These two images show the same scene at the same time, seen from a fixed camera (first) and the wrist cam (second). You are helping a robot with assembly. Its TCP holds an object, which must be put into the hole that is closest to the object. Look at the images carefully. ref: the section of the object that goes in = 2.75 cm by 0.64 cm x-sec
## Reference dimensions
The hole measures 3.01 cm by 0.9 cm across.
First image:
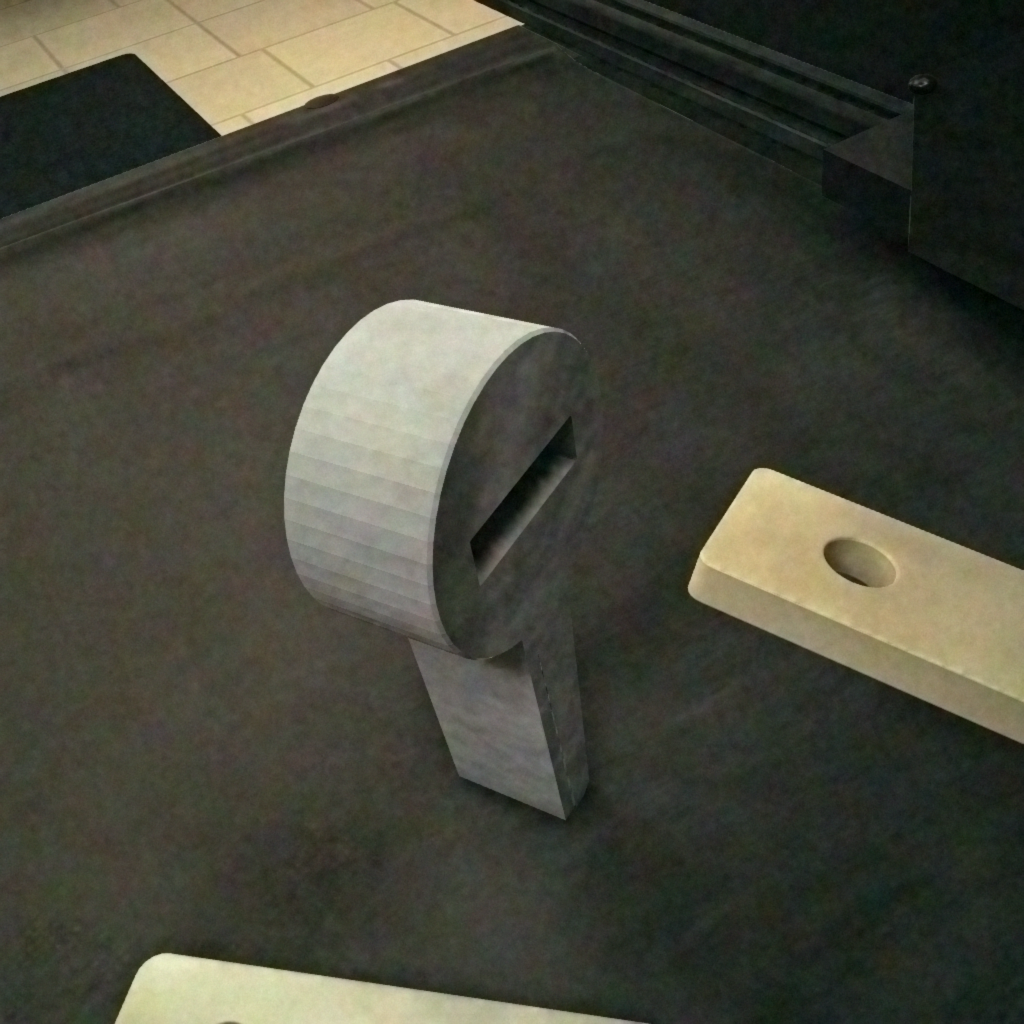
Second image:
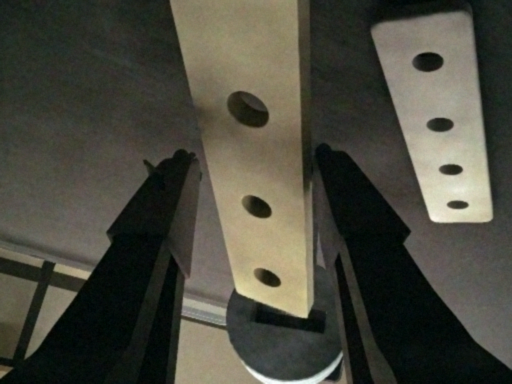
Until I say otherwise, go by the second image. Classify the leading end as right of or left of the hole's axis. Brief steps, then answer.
Leading end at x=275, y=299, hole at x=288, y=316
Gap along the axis ≈ 29.0 mm
Pushed straight in, it lands at x=279, y=318
Its miss has a component of 8.9 px left
Scale that way ≈ 2.48 px/mm
Offset = 8.9 / 2.48 = 3.6 mm
So: left

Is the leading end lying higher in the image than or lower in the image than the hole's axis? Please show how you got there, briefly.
Leading end at x=275, y=299, hole at x=288, y=316
Gap along the axis ≈ 29.0 mm
Pushed straight in, it lands at x=279, y=318
Its miss has a component of 1.8 px down in the image
Scale that way ≈ 2.48 px/mm
Offset = 1.8 / 2.48 = 0.7 mm
So: lower

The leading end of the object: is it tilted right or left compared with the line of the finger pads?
right

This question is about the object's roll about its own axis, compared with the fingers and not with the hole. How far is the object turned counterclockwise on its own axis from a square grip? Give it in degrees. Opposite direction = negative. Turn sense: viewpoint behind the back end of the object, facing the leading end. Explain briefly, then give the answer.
Across its leading end, its midline runs from x=241, y=287 to x=310, y=311
Square in the fingers, that would run from x=238, y=301 to x=312, y=297
So it's rolled about 25° clockwise
So: -25

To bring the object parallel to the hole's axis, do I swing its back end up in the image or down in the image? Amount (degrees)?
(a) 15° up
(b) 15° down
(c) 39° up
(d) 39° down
b

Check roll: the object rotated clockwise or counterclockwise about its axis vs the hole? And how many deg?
13° clockwise

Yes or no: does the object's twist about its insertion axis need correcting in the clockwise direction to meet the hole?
No
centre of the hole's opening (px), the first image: x=527, y=497
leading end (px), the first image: x=719, y=525
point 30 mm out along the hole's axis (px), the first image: x=716, y=550
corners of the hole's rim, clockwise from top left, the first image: x=571, y=414, x=577, y=459, x=480, y=587, x=469, y=541
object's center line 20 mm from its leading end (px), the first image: x=858, y=584
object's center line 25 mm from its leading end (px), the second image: x=270, y=260
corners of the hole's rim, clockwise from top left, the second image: x=253, y=299, x=326, y=311, x=323, y=333, x=249, y=321
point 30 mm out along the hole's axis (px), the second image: x=285, y=296
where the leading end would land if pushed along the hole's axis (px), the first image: x=537, y=476
